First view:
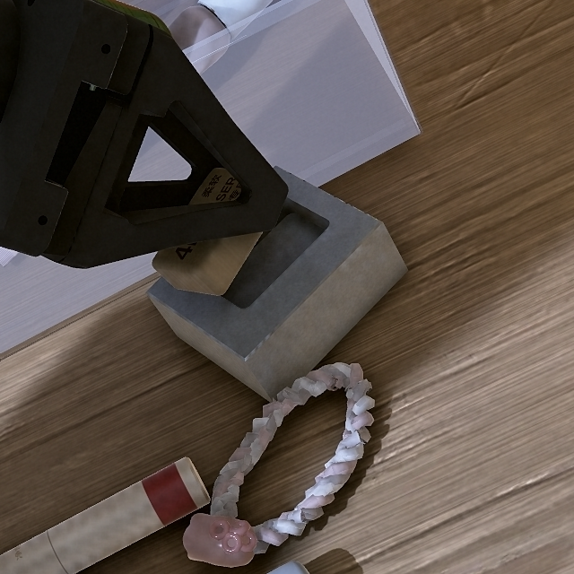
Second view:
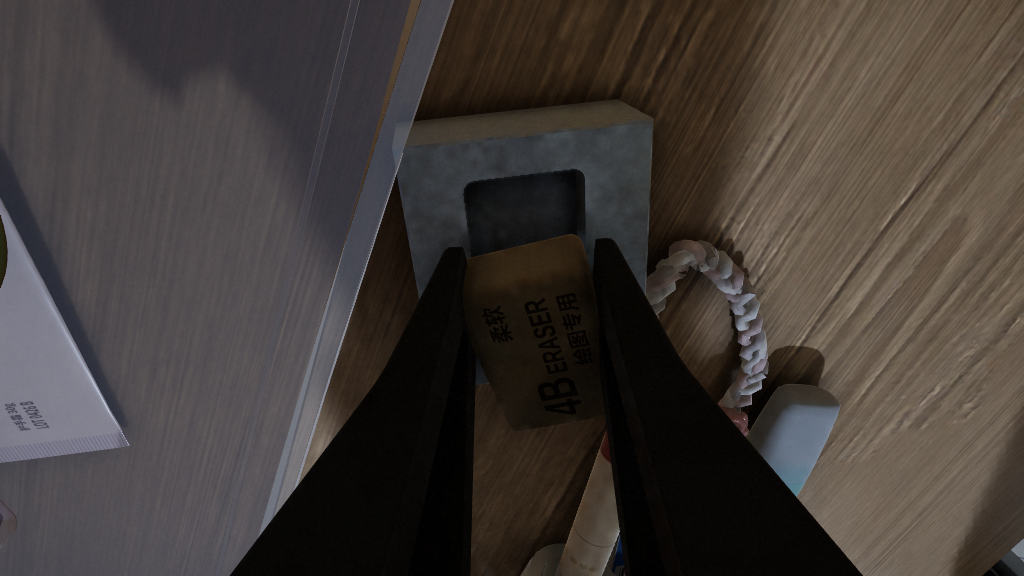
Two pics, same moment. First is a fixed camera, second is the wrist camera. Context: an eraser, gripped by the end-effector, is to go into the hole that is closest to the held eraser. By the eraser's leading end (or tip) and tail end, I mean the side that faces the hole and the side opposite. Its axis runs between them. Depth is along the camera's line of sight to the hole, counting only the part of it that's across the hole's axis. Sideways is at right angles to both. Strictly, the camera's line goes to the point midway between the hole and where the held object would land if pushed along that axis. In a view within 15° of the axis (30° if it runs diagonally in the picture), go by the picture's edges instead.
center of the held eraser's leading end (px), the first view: (230, 243)
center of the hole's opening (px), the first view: (263, 251)
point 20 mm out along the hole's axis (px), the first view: (237, 209)
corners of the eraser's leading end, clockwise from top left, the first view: (237, 192), (287, 196), (224, 298), (174, 290)
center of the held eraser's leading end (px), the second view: (542, 317)
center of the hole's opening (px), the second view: (529, 261)
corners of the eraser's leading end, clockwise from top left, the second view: (456, 257), (579, 228), (615, 369), (512, 389)
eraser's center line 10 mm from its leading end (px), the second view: (543, 349)
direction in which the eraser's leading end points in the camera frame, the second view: [0.02, -0.59, 0.80]
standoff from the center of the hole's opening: 12.0 mm
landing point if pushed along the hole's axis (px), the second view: (532, 291)
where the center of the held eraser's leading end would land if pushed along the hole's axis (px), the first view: (246, 268)
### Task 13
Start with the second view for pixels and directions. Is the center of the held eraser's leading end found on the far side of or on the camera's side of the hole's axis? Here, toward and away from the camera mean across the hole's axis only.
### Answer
far side
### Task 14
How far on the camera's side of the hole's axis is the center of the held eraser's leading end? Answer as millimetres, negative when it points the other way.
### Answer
-7.5
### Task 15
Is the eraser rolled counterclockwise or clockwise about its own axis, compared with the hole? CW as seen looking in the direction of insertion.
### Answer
counterclockwise
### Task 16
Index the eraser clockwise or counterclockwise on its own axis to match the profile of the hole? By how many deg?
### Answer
12.6° clockwise
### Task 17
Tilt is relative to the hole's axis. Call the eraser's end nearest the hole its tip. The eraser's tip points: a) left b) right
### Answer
b
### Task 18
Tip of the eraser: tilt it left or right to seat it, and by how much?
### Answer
Left by 12.1°
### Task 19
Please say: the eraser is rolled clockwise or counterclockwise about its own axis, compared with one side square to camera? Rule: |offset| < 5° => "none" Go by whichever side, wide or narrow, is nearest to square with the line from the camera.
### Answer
counterclockwise
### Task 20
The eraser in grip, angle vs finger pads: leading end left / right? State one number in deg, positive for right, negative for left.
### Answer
0.1
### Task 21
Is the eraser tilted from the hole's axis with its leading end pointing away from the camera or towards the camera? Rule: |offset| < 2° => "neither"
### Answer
towards
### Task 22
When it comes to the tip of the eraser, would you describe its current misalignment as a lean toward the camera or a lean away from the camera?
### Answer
Toward
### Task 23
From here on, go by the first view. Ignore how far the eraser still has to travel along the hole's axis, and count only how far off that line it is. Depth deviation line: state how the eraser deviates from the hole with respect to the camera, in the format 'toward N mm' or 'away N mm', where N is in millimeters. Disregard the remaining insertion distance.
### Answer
toward 2.5 mm
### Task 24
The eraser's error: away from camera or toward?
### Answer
Toward the camera.
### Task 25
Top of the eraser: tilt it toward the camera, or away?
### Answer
Toward
